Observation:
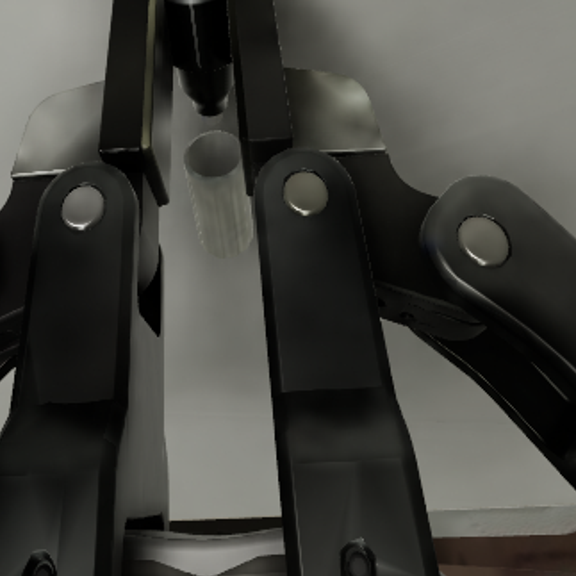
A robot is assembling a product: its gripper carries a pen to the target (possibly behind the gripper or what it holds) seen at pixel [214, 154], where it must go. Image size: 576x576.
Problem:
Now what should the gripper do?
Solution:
It's lined up and straight, so guide it straight in.
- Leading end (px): [213, 125]
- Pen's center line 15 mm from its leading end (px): [206, 70]
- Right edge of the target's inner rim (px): [241, 149]
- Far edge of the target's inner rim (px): [211, 133]
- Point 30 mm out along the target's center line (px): [197, 45]
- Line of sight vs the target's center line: 40.5 deg
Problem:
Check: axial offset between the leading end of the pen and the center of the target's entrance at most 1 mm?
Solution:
No
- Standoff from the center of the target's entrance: 9.0 mm
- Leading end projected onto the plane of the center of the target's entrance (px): [217, 155]
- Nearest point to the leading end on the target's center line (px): [209, 124]
